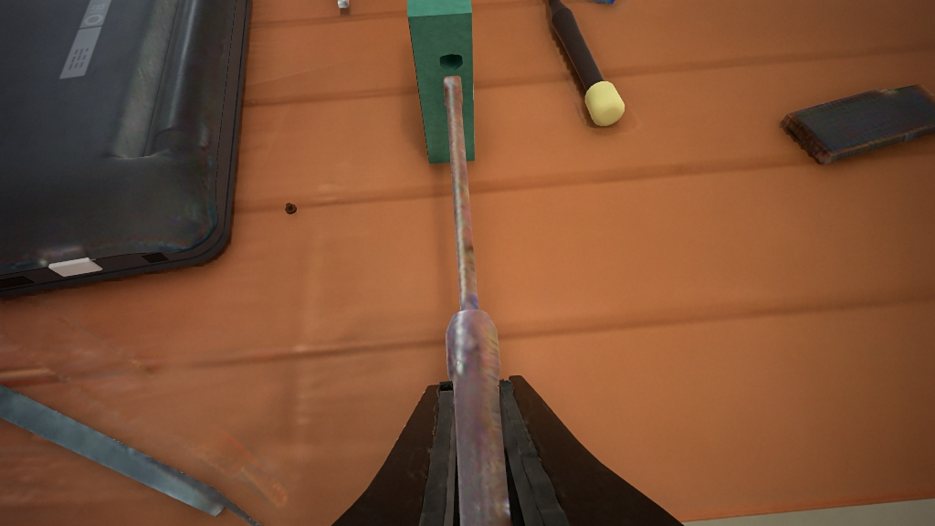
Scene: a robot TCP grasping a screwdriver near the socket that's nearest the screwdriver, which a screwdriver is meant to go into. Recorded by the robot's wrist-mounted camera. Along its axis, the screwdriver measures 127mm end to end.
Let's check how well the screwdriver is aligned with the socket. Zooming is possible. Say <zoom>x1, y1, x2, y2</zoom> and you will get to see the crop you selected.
<zoom>410, 50, 540, 180</zoom>
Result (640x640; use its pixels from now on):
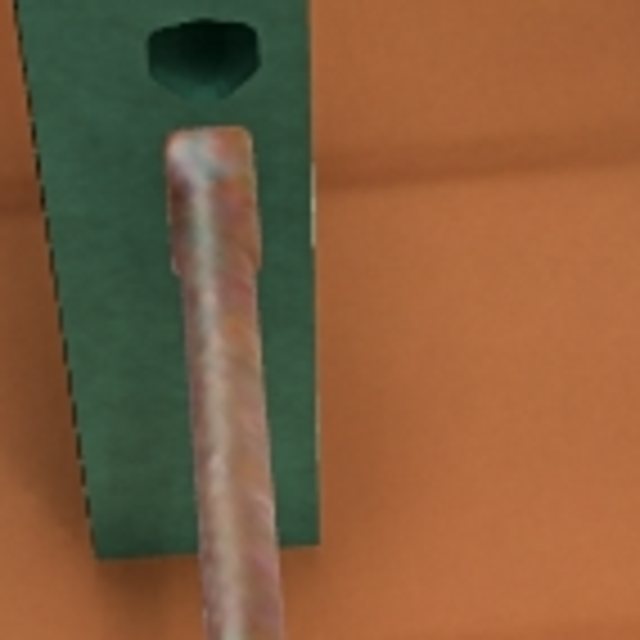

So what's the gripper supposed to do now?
Tilt the screwdriver's rear end 5° to the near side, pivoting on its leading end. Shift the screwdriver 1.8 mm to the far side. Then slide it straight in.
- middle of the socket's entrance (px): (203, 62)
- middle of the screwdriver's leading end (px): (207, 140)
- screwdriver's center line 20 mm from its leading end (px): (227, 403)
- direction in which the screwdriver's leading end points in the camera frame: [-0.07, -0.90, 0.42]
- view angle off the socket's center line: 36°

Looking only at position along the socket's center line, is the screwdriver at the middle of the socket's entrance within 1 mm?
no
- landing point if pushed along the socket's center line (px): (200, 36)
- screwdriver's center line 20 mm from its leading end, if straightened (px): (225, 380)
